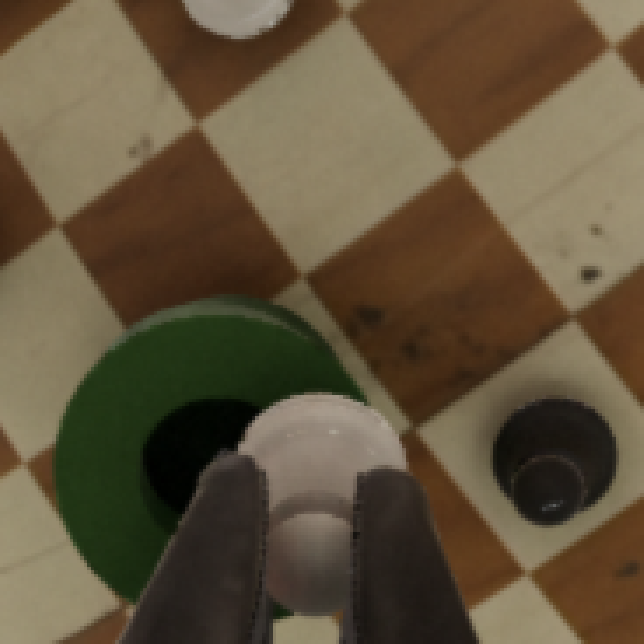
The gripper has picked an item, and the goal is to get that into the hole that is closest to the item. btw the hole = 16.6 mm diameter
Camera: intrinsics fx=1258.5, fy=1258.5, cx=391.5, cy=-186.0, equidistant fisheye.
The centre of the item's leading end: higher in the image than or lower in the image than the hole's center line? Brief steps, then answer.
Leading end at (321, 469), hole at (221, 476)
Gap along the axis ≈ 12.0 mm
Pushed straight in, it lands at (308, 450)
Its miss has a component of 27.0 px up in the image
Scale that way ≈ 9.41 px/mm
Offset = 27.0 / 9.41 = 2.9 mm
Final answer: Higher
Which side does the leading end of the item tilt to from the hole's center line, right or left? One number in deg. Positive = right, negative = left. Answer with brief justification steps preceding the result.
Leading end at (321, 469)
20 mm back along its center line: (315, 566)
If it were straight, that would be at (349, 512)
The difference has a component of 33.0 px left
At about 13.01 px/mm, that's 33.0 / 13.01 = 2.5 mm
Its rear end leans asin(2.5 / 20) = 7° that way, so its leading end points right
Final answer: 7
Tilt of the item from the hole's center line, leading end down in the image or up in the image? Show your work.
Leading end at (321, 469)
20 mm back along its center line: (315, 566)
If it were straight, that would be at (349, 512)
The difference has a component of 56.2 px down in the image
At about 12.07 px/mm, that's 56.2 / 12.07 = 4.7 mm
Its rear end leans asin(4.7 / 20) = 14° that way, so its leading end points up in the image
Final answer: Up
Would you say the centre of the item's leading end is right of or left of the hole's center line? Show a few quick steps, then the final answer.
Leading end at (321, 469), hole at (221, 476)
Gap along the axis ≈ 12.0 mm
Pushed straight in, it lands at (308, 450)
Its miss has a component of 87.2 px right
Scale that way ≈ 9.94 px/mm
Offset = 87.2 / 9.94 = 8.8 mm
Final answer: Right
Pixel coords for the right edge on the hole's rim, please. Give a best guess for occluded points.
(303, 477)
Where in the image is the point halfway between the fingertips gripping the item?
(319, 504)
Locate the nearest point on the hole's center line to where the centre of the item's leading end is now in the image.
(225, 498)
